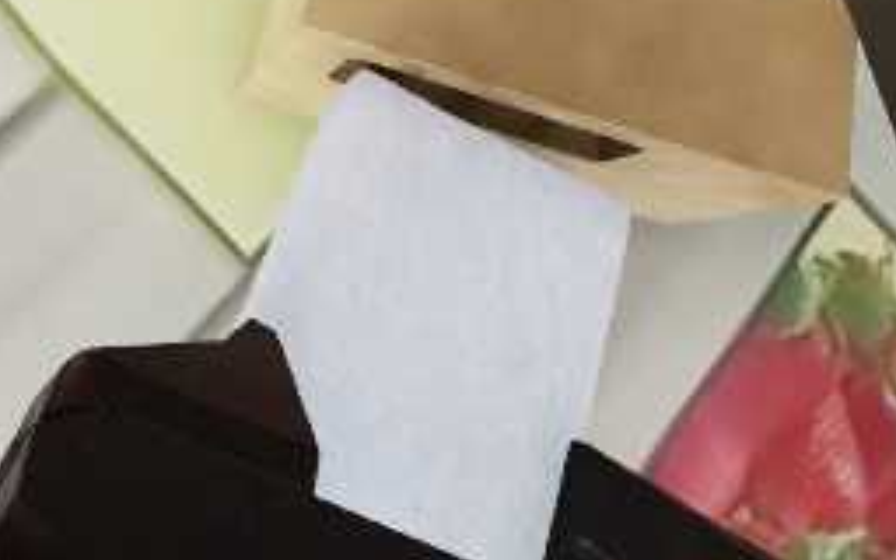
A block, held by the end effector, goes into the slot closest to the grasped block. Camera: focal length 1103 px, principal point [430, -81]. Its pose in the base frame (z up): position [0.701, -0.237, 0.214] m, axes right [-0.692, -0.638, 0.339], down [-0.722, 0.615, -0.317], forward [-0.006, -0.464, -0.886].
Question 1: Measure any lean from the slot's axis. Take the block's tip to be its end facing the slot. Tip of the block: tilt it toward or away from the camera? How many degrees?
Toward, 13°
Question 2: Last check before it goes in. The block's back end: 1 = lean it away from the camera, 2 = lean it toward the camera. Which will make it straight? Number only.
1
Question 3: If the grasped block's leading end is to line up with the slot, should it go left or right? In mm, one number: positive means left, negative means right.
1
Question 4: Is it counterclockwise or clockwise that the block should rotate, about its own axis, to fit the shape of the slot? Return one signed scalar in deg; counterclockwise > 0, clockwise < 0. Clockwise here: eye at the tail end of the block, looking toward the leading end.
2
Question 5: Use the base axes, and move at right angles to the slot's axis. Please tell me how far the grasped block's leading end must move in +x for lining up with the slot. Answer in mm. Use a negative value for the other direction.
0
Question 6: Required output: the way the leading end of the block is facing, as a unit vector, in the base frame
[0.33, -0.93, -0.18]
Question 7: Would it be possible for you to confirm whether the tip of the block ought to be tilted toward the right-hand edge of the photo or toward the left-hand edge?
It ought to be tilted toward the left-hand edge.
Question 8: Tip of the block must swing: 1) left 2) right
1
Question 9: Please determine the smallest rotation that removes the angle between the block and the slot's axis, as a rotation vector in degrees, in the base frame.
[-9, -5, 10]
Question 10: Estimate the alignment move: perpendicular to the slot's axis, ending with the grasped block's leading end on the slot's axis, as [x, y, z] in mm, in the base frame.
[0.3, 0.2, -0.6]
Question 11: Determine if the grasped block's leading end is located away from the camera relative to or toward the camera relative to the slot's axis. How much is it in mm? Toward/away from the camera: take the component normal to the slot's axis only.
Hard to tell from this view: somewhere between 3 mm toward and 7 mm away. A closer look or another angle would help.
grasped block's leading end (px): [481, 149]
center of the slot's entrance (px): [485, 113]
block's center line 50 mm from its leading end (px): [382, 468]
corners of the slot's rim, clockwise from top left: [322, 78], [352, 55], [650, 150], [598, 163]
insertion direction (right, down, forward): [0.21, -0.89, 0.40]
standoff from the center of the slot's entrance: 6 mm
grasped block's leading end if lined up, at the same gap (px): [478, 149]
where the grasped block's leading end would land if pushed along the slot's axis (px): [488, 113]
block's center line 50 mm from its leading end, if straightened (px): [414, 484]
